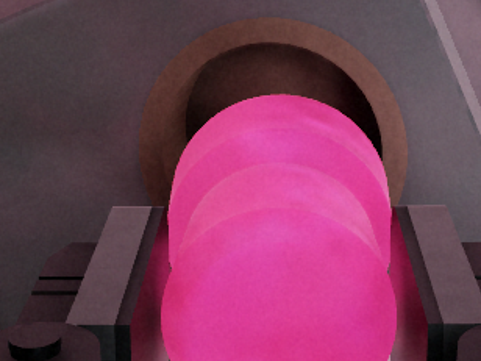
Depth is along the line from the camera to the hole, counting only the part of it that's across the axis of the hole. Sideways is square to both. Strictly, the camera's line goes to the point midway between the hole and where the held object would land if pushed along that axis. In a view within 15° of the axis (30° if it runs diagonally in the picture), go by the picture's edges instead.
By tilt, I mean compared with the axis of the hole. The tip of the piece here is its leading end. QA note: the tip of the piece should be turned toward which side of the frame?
Right
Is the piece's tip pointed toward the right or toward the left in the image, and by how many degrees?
Toward the left, 9°
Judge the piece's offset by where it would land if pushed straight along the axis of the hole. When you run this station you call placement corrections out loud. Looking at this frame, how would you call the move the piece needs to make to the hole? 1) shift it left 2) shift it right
1
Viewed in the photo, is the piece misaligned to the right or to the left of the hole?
Right
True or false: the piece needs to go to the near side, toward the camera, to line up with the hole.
True
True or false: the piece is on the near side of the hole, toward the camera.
False
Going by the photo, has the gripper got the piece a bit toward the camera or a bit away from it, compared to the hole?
A bit away from the camera, 2.7 mm.
